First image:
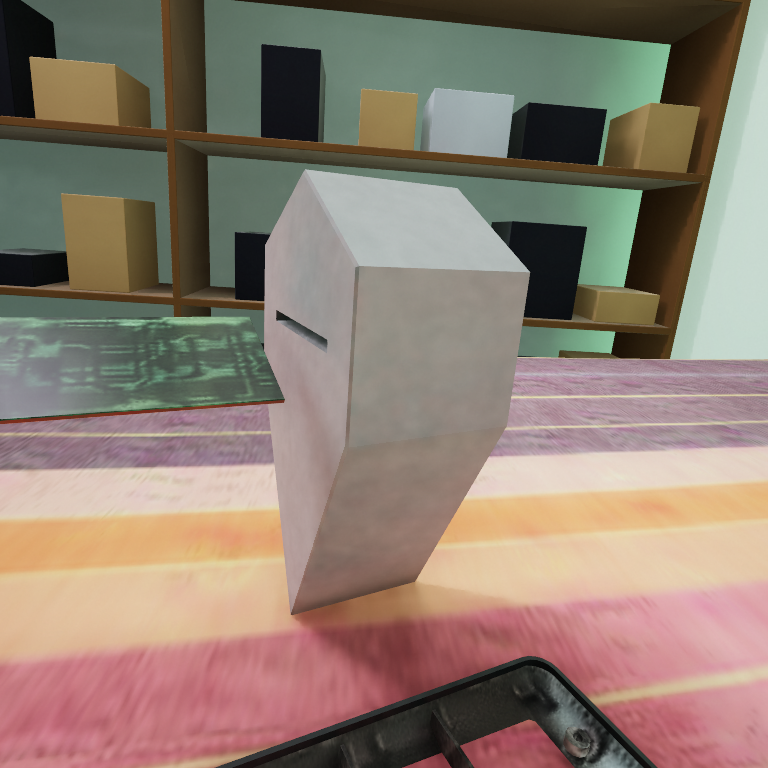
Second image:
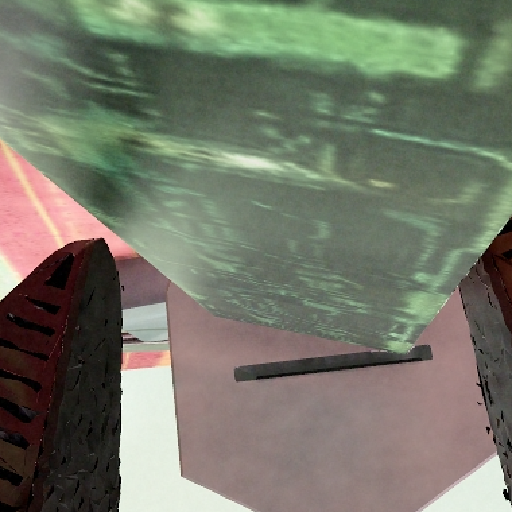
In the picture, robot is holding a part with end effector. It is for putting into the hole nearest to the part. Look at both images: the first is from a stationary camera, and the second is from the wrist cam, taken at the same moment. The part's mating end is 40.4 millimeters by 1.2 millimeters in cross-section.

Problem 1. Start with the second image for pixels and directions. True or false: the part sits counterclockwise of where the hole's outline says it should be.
False.
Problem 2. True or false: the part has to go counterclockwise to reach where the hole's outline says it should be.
True.
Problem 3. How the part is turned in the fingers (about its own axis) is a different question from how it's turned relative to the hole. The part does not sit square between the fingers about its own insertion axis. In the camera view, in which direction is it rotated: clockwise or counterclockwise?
Clockwise
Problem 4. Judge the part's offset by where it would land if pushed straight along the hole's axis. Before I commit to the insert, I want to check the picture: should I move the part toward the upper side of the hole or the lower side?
Move it toward the lower side in the picture.
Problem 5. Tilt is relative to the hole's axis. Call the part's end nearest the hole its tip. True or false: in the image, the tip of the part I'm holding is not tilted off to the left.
False
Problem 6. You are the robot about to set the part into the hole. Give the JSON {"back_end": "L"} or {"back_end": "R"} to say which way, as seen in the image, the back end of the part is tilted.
{"back_end": "R"}
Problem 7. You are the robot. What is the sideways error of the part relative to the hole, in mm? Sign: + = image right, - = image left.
-4.1 mm
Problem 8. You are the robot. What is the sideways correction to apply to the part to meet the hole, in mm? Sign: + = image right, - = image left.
+4.1 mm
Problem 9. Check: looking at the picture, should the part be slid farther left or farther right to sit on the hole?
Farther right
